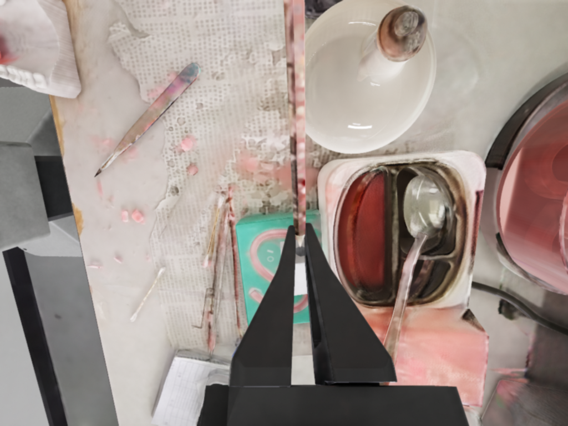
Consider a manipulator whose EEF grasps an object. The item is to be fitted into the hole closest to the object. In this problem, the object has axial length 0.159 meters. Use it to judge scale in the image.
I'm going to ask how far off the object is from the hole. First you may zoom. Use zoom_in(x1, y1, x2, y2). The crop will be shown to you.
zoom_in(260, 190, 360, 290)
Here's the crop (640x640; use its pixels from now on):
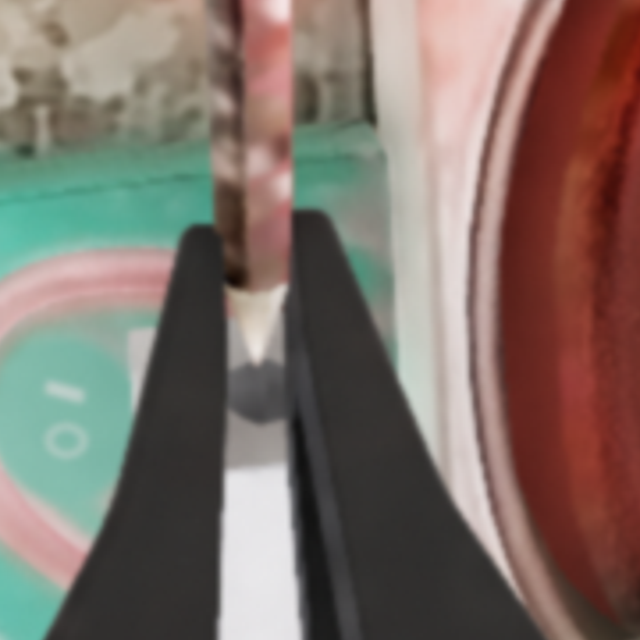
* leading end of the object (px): [257, 362]
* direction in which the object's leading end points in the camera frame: [0.06, 0.81, 0.59]
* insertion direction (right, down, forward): [0.04, 0.75, 0.66]
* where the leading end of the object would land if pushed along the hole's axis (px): [256, 471]
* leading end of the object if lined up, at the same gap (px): [265, 281]

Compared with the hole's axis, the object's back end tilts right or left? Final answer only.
left

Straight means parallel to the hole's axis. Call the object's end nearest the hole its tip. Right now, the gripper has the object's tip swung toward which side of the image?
Right

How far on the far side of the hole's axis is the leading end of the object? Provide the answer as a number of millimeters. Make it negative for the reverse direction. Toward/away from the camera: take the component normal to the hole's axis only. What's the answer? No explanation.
-10.4

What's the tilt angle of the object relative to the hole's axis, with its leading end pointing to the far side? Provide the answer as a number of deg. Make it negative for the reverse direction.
-5
